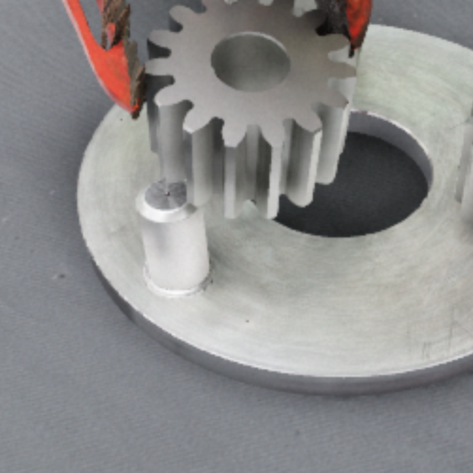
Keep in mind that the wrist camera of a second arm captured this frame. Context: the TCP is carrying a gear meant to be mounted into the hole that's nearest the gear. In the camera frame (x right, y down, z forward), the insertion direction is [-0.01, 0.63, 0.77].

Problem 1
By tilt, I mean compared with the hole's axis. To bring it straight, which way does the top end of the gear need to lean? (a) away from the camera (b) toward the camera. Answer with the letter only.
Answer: a
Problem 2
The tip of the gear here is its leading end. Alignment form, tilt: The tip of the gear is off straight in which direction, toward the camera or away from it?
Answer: The tip is off straight by 12° away from the camera.
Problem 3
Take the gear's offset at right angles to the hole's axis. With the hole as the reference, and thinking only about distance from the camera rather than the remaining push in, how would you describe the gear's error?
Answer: Closer to the camera than the target
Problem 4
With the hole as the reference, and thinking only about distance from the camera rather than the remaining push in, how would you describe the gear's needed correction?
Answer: Further from the camera
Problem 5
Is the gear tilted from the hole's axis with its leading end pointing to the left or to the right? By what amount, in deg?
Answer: 5° left
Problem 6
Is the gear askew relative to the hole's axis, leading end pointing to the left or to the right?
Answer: Left
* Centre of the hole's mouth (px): [337, 168]
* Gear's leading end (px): [247, 141]
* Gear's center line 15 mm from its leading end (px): [249, 95]
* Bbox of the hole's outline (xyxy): [243, 108, 432, 236]
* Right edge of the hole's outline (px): [432, 167]
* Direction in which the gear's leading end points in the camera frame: [-0.10, 0.46, 0.88]
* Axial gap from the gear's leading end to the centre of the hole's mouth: 32.1 mm
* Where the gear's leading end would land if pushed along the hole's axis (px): [254, 241]
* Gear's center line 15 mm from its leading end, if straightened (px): [243, 85]
